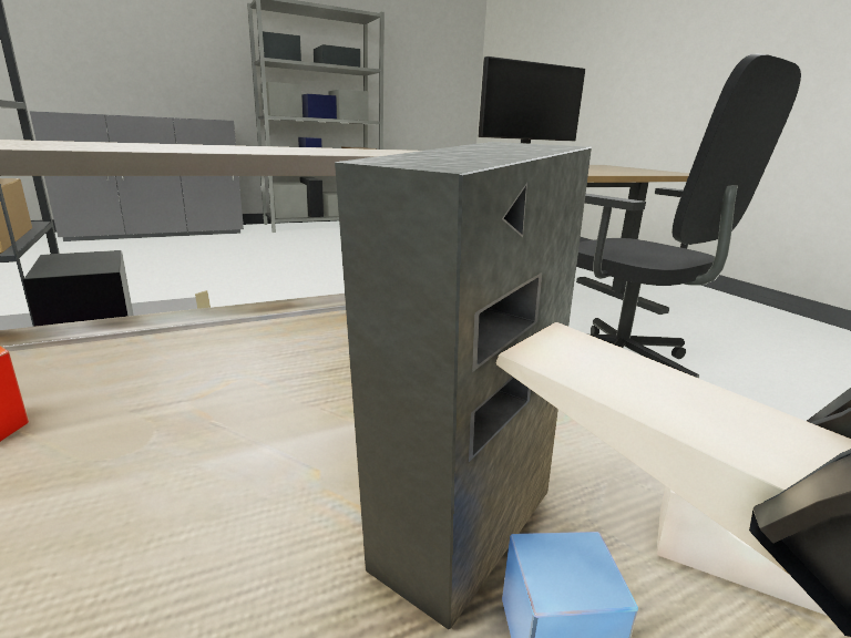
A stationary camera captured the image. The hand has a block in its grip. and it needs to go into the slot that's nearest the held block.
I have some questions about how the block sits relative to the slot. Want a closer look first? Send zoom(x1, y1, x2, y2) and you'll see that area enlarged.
zoom(330, 118, 850, 638)
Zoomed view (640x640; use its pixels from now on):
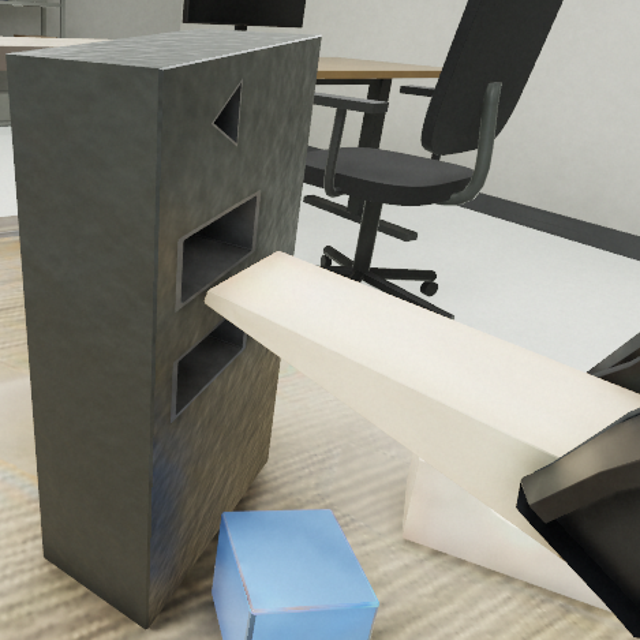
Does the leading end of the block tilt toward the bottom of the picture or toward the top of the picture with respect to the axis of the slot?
up
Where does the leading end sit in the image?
(241,274)
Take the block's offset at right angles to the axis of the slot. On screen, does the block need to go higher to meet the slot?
Yes
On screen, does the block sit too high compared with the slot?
No
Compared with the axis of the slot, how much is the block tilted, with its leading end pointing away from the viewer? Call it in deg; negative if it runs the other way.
3.0
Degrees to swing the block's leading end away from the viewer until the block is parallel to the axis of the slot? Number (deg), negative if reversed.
-3.0
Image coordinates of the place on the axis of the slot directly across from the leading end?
(242,251)
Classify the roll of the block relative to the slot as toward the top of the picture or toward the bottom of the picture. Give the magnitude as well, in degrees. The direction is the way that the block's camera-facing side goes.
up, 0.6 degrees
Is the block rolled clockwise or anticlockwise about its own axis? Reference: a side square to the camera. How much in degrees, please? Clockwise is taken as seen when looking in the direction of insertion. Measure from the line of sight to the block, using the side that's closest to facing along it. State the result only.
anticlockwise, 32.3 degrees
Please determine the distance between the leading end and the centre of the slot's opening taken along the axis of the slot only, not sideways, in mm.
5 mm
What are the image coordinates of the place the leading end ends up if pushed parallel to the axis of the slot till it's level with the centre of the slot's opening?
(221,268)
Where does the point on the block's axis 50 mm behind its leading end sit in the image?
(471,396)
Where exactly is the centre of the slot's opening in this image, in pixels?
(221,245)
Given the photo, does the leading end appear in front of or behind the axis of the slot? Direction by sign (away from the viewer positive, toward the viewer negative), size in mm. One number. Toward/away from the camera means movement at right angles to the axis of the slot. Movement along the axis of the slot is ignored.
3
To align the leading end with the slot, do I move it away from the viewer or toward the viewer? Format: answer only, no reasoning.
toward
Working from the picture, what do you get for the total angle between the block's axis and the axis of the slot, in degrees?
11.4 degrees
